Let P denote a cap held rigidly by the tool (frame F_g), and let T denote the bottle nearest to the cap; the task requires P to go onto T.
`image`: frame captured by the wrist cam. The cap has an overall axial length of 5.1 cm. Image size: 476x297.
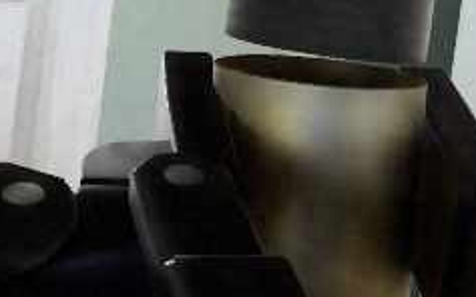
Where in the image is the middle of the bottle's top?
(323, 45)
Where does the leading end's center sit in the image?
(319, 69)
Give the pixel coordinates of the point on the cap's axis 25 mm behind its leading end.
(303, 240)
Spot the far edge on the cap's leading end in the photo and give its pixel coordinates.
(320, 57)
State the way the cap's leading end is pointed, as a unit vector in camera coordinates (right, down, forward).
[0.08, -0.99, -0.06]
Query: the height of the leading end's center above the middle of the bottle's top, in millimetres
3 mm
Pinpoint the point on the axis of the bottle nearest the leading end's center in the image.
(320, 67)
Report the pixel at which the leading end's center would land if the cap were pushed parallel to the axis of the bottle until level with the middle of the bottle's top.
(322, 46)
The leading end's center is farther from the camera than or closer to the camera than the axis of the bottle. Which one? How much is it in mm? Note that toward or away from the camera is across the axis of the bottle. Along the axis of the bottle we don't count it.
Can't tell exactly from this view: somewhere between 11 mm closer and 2 mm farther. A closer look or another angle would help.
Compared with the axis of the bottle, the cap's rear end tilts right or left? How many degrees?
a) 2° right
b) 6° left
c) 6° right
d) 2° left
a
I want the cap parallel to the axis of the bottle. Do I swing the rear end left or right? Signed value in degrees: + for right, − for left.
-2
